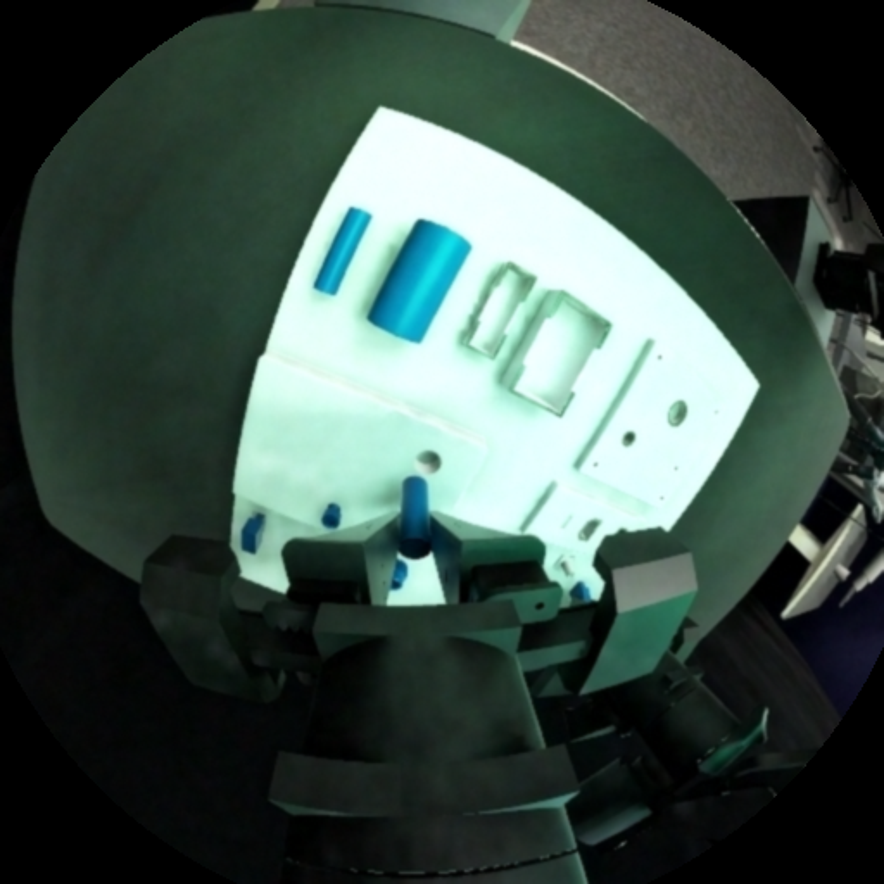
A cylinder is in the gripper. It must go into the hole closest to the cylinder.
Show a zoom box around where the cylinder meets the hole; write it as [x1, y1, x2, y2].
[330, 390, 510, 570]
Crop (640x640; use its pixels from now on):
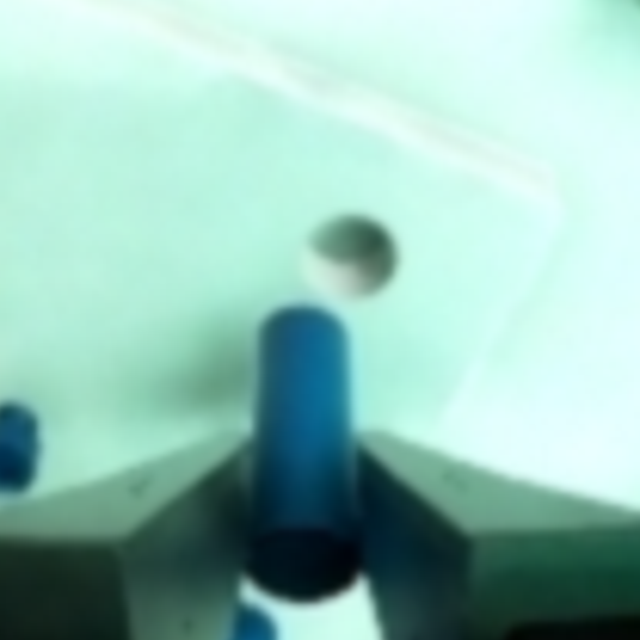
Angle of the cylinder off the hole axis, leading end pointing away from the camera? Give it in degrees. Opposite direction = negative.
-5.7
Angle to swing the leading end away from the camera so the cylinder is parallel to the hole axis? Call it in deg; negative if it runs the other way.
5.7
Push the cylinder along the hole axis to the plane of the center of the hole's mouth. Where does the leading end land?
(301, 288)
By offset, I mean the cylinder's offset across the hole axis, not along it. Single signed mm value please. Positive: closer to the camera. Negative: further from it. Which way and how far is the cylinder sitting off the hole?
-5.5
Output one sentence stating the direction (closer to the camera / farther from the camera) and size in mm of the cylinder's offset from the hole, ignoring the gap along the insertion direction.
The cylinder is 5.5 mm farther from the camera.
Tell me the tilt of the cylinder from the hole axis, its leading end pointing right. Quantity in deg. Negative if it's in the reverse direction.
0.9
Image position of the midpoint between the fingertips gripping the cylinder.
(308, 453)
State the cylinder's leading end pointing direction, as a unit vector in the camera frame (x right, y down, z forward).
[-0.06, -0.51, 0.85]
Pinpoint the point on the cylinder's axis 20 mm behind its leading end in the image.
(302, 423)
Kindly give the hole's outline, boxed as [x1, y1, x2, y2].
[301, 216, 397, 300]
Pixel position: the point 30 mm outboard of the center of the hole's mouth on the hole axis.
(357, 353)
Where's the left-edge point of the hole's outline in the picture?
(300, 261)
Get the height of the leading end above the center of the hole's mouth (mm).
17.1
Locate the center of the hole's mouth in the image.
(349, 259)
